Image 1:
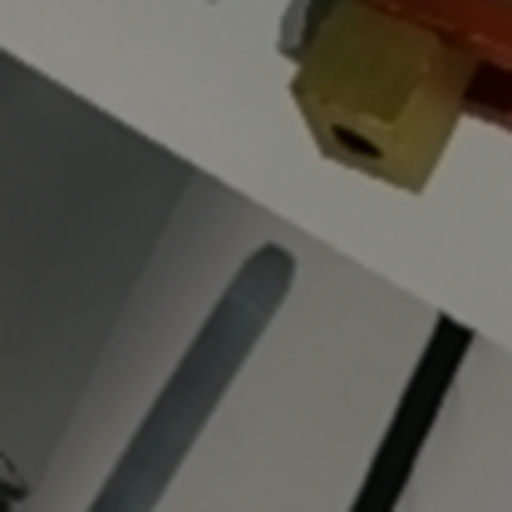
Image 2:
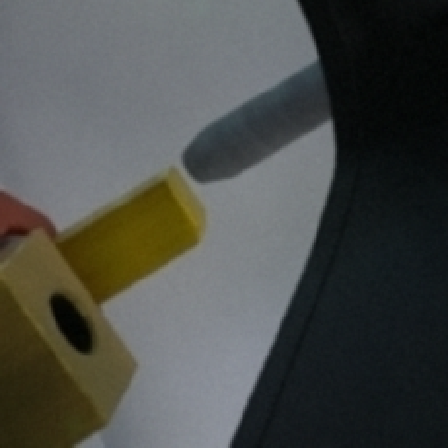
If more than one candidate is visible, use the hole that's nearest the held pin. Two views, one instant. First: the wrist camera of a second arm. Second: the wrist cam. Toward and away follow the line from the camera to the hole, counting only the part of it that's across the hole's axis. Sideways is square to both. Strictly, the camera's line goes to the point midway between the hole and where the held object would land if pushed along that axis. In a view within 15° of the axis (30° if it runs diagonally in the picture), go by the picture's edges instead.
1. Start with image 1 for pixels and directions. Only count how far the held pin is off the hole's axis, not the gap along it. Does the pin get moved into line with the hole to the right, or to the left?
right

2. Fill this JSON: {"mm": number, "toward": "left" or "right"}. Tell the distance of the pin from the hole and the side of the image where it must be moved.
{"mm": 2.2, "toward": "right"}

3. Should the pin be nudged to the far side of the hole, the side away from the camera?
Yes

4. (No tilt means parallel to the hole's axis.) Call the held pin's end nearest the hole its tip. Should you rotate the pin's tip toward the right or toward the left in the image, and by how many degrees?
Toward the left, 7°
